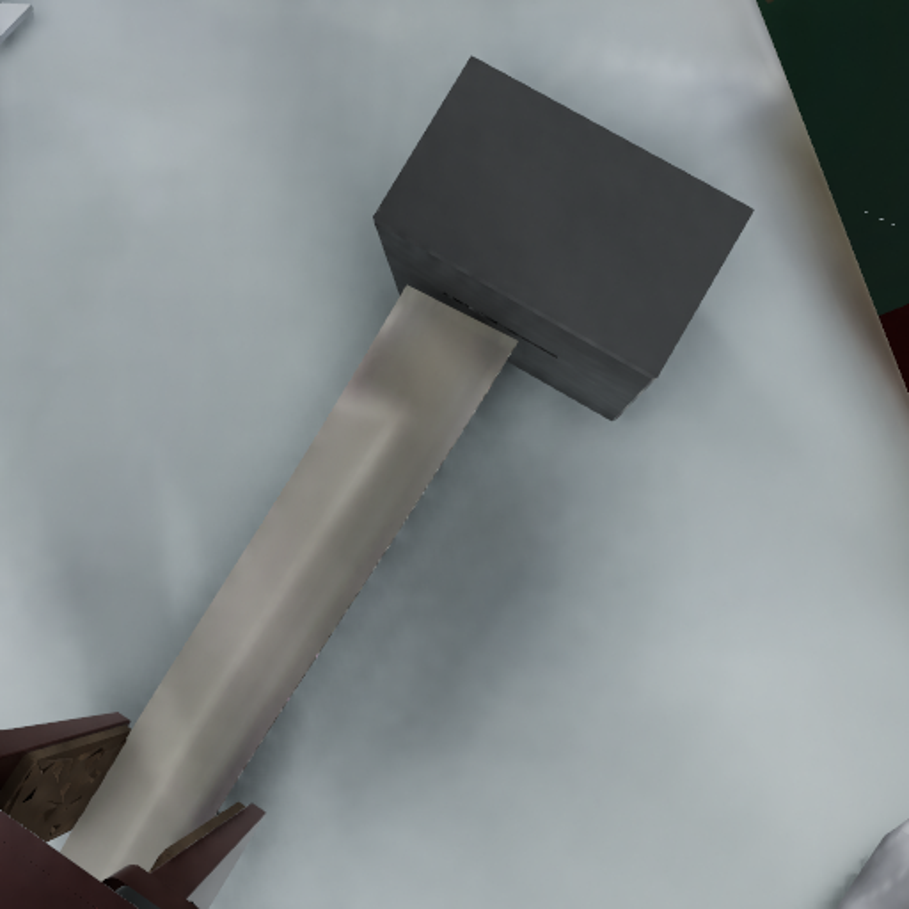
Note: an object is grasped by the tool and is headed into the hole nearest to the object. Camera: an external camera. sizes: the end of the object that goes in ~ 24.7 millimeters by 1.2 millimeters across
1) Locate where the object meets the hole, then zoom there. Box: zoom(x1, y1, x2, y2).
zoom(190, 160, 670, 640)
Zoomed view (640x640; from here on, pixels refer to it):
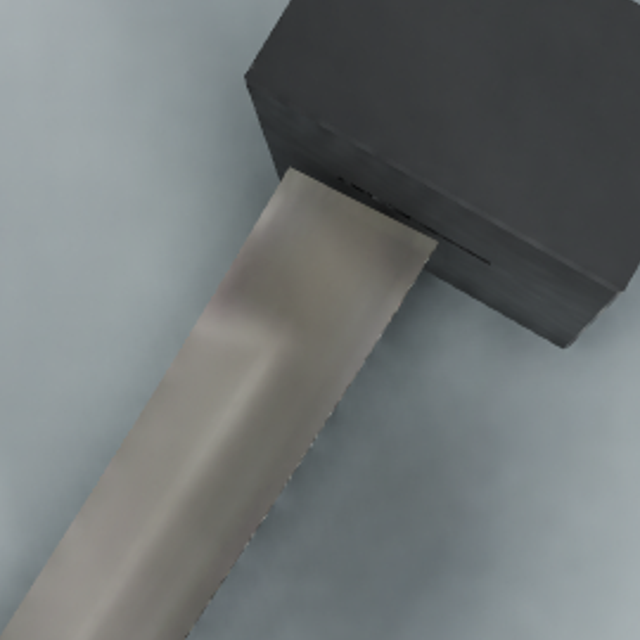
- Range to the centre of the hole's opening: 18.7 cm
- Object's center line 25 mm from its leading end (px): (277, 347)
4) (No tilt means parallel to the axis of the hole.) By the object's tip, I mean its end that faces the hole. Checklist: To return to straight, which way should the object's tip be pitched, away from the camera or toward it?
The tip should be pitched 2.0° away from the camera.
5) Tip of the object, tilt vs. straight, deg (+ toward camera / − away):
2.0°
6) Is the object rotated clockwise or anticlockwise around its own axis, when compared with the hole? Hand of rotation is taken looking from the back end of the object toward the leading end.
Anticlockwise
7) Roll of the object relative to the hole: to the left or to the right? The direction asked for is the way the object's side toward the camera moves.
Left
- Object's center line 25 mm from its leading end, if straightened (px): (278, 347)
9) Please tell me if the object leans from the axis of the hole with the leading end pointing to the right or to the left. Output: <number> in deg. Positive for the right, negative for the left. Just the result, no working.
0.3
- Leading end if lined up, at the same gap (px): (412, 221)
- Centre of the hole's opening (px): (413, 220)
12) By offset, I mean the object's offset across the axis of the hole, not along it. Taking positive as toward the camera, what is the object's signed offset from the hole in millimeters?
-5.0 mm
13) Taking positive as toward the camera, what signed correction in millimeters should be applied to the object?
+5.0 mm
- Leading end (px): (365, 201)
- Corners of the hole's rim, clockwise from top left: (337, 175), (491, 262), (490, 265), (337, 178)
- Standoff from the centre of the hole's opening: 0.3 mm
